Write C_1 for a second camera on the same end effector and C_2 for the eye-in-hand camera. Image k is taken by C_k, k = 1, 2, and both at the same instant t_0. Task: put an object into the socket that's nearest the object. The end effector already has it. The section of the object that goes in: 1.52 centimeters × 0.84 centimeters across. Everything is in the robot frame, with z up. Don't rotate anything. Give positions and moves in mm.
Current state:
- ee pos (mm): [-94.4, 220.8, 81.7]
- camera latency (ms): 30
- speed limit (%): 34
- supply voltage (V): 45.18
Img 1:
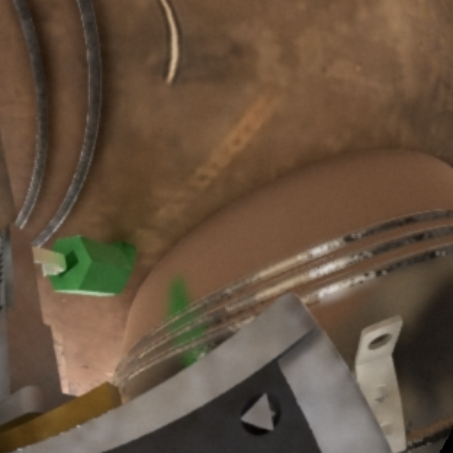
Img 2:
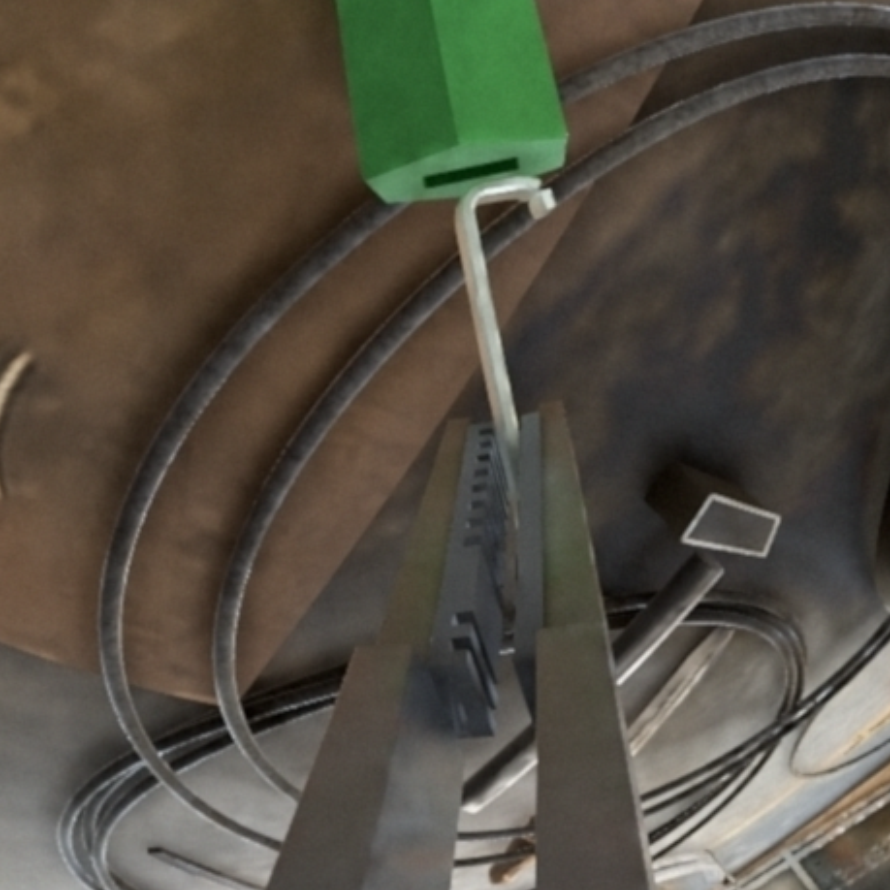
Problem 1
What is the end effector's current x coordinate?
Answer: -94.4 mm
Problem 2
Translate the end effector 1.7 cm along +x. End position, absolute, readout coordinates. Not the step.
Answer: [-77.4, 220.8, 81.7]
